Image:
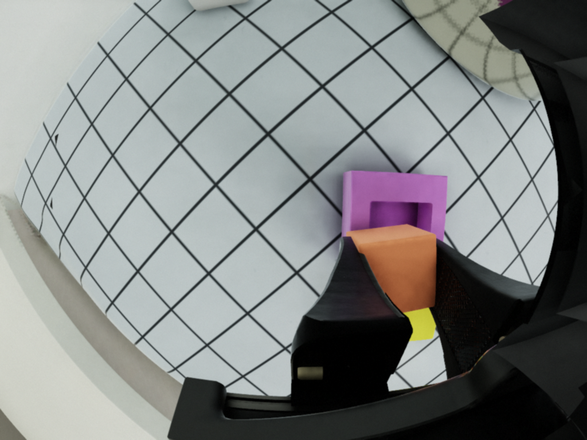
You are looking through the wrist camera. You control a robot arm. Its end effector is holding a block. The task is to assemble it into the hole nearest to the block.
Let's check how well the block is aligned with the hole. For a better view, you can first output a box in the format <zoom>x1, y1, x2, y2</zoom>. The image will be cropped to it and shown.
<zoom>260, 130, 460, 330</zoom>
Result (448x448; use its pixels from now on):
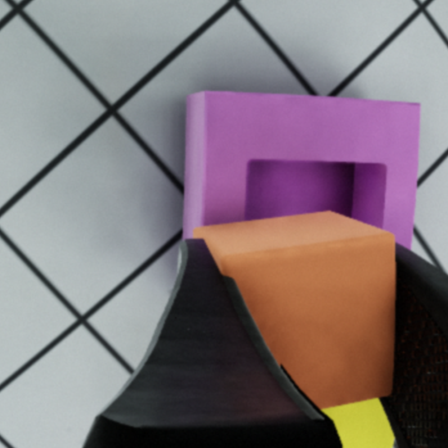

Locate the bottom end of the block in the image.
[267, 288]

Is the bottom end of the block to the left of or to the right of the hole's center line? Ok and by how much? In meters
left, 0.0115 m

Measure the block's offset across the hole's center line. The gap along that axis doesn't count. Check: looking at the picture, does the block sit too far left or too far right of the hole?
Too far left

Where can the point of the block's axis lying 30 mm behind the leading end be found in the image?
[310, 327]

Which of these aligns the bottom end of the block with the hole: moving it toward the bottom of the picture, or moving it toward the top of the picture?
up

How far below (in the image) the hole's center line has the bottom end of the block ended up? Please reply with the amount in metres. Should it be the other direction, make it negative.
0.0126

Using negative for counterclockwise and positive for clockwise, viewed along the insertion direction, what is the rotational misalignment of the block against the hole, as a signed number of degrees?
-7°

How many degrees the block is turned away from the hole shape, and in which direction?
7° counterclockwise

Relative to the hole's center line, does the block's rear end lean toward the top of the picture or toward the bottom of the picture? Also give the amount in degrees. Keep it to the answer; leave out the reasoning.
up, 1°

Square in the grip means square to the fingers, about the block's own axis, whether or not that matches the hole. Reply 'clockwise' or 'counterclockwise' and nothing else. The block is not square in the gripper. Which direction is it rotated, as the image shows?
counterclockwise

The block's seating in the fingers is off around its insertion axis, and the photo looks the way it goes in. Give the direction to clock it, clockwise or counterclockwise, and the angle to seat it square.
clockwise, 6°

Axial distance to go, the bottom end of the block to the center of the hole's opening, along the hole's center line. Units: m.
0.0010 m

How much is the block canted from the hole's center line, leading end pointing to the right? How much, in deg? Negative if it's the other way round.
-1

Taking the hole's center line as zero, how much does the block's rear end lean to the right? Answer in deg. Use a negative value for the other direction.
1

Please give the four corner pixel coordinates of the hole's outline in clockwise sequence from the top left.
[247, 158], [387, 163], [374, 303], [238, 306]

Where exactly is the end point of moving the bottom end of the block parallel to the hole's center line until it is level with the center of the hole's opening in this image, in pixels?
[266, 286]

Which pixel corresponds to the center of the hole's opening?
[315, 234]
